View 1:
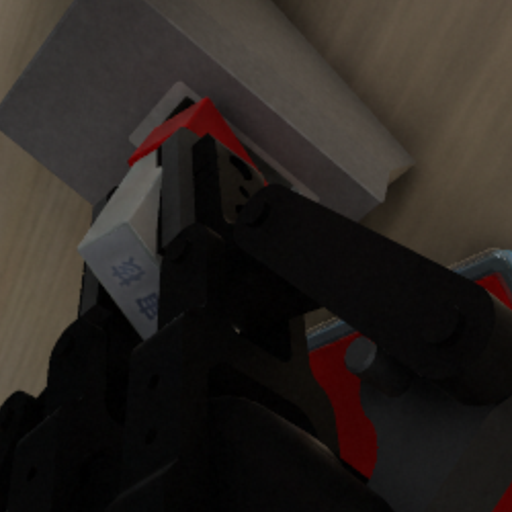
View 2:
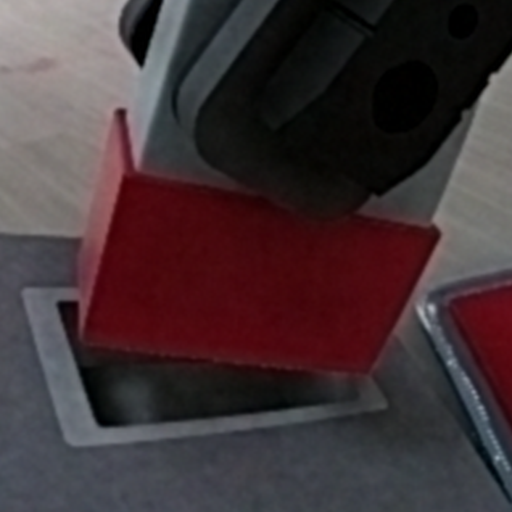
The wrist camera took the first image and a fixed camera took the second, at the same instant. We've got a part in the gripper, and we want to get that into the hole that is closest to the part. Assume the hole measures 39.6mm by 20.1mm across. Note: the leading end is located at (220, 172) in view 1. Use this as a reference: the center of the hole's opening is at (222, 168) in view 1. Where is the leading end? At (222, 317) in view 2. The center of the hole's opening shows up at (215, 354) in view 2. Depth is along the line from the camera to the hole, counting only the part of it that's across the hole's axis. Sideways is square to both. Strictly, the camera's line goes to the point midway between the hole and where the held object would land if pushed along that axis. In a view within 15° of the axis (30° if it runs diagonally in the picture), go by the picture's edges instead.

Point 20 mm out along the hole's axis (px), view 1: (201, 208)
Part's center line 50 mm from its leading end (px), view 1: (170, 266)
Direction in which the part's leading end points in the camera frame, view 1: [0.22, -0.37, 0.90]
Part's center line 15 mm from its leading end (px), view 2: (260, 219)
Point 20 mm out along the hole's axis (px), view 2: (280, 241)
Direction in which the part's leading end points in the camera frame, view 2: [-0.27, 0.86, 0.43]
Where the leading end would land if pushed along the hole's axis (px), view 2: (208, 343)
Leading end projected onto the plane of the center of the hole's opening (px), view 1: (226, 163)
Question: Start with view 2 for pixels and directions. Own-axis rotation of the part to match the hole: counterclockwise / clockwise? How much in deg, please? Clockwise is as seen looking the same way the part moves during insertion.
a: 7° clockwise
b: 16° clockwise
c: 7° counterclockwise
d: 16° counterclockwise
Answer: d
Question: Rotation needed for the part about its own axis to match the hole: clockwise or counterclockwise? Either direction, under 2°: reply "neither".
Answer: Counterclockwise
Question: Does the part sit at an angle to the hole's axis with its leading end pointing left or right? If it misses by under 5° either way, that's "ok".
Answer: Right
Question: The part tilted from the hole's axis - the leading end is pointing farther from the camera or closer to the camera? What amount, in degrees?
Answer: Closer, 4°
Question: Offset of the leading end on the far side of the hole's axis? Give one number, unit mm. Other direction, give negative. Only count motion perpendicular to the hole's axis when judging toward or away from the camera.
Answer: 1.2
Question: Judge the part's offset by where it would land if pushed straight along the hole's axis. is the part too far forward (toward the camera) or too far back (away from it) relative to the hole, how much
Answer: too far back, 1.2 mm
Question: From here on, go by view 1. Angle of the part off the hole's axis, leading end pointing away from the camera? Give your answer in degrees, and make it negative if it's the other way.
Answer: 8
